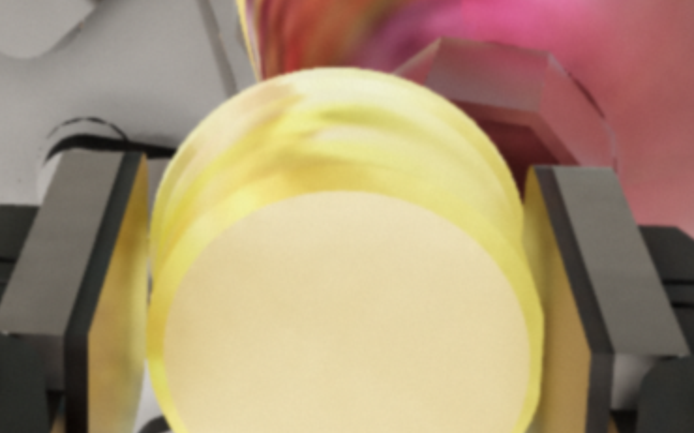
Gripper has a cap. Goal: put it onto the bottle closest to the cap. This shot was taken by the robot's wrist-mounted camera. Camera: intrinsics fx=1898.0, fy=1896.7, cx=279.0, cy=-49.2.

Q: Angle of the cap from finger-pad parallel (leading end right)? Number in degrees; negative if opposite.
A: 0
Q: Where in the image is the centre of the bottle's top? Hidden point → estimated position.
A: (461,235)
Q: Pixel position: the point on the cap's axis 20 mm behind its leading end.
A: (339,341)
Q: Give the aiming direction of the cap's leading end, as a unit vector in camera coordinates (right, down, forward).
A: [0.02, -0.25, 0.97]
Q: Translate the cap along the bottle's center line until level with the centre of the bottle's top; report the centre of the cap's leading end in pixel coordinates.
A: (348,213)
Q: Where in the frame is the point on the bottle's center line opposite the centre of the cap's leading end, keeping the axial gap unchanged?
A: (454,263)
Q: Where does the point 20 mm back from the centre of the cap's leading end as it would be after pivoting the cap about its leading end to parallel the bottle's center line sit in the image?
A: (298,338)
